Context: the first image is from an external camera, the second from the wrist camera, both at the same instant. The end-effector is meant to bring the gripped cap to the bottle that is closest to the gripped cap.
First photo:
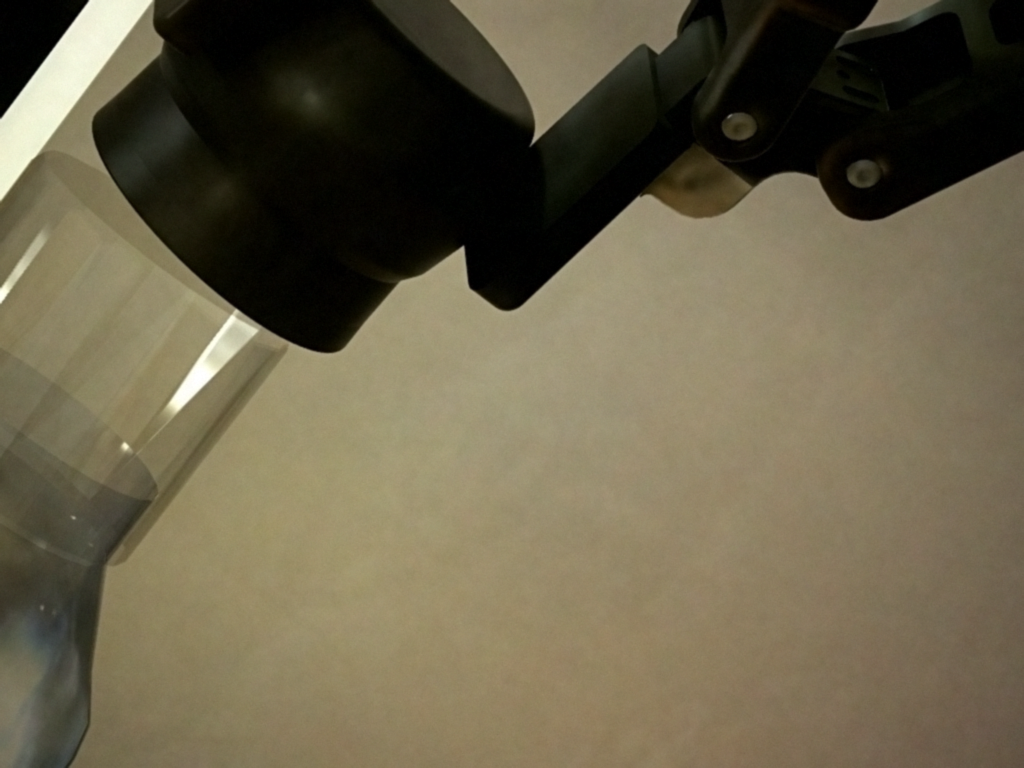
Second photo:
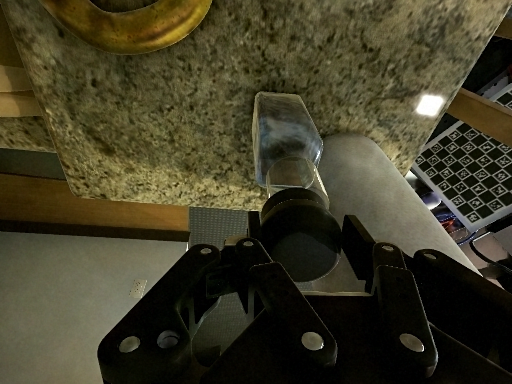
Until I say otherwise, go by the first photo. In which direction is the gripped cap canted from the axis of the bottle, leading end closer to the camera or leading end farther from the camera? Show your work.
If it were straight, the gripped cap would be seen about 82° from end-on
It's seen about 74° from end-on
Its back end leans 82 - 74 = 8° closer to the camera, so its leading end points farther from the camera
Answer: farther
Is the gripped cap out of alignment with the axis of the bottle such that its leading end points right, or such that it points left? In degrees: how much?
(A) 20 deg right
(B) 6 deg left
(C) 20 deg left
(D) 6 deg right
B
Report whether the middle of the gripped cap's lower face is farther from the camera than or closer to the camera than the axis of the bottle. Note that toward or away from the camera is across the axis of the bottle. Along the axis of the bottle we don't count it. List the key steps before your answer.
The first photo: leading end at (220, 230), bottle at (168, 243)
The second photo: leading end at (293, 216), bottle at (299, 210)
Let g be the gap along the axis, d the offset away from the first photo's camera, and s the offset to the right in the first photo
s ≈ 4.7 mm
In the first photo it looks 5.7 mm out along the axis: 0.99 g + 0.15 d = 5.7
In the second photo it looks -5.4 mm across the axis (right is positive): -0.63 d - 0.77 s = -5.4
Solving: g = 5.3 mm, d = 2.8 mm
Answer: farther
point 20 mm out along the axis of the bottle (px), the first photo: (255, 129)
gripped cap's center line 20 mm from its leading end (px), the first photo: (316, 130)
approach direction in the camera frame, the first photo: [-0.61, 0.78, 0.12]
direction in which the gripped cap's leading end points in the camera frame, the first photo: [-0.68, 0.68, 0.26]
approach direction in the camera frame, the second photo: [-0.05, -0.63, 0.77]
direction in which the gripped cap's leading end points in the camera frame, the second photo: [-0.01, -0.49, 0.87]
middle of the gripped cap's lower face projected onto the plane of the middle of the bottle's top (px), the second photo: (292, 211)
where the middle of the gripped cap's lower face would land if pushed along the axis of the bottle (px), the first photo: (197, 261)
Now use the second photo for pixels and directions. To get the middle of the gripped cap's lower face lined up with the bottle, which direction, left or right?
right
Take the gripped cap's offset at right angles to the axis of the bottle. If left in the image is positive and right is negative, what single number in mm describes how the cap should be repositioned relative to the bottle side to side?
-5.4 mm
